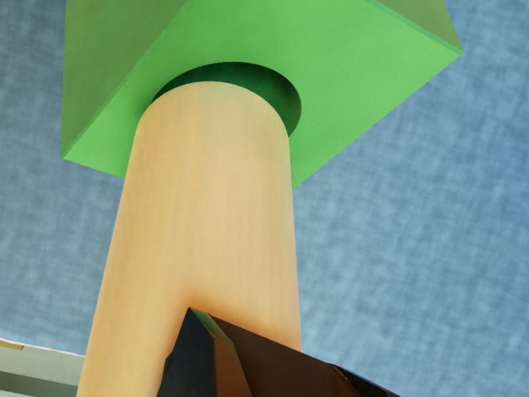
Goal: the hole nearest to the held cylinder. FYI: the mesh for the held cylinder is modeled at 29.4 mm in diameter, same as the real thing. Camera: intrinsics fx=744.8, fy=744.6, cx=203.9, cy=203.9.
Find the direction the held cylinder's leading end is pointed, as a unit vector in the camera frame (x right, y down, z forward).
[0.05, -0.63, 0.78]
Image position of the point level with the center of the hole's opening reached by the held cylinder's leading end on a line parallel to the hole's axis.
[208, 120]
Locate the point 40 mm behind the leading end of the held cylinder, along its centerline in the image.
[199, 302]
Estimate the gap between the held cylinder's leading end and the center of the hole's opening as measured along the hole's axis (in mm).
7.1 mm
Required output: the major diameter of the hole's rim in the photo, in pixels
155 px
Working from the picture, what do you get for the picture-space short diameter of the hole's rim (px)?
102 px
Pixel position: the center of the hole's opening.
[224, 118]
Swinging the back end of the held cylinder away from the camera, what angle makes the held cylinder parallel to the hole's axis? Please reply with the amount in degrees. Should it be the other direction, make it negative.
+17
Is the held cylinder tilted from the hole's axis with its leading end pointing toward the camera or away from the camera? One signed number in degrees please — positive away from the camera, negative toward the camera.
+17
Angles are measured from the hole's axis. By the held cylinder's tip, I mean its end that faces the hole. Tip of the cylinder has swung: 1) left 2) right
2
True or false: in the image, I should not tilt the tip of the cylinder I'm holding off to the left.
False
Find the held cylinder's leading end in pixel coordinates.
[211, 148]
